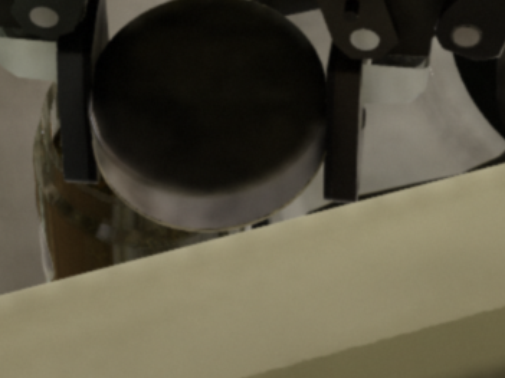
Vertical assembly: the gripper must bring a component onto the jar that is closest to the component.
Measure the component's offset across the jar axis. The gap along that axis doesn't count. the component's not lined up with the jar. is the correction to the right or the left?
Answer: to the left
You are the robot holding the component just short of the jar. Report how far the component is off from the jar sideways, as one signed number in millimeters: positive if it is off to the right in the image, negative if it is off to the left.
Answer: +13.6 mm
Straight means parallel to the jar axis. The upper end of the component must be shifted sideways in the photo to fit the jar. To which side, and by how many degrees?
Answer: Right, 4°
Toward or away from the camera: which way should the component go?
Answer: Away from the camera
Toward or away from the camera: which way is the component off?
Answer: Toward the camera
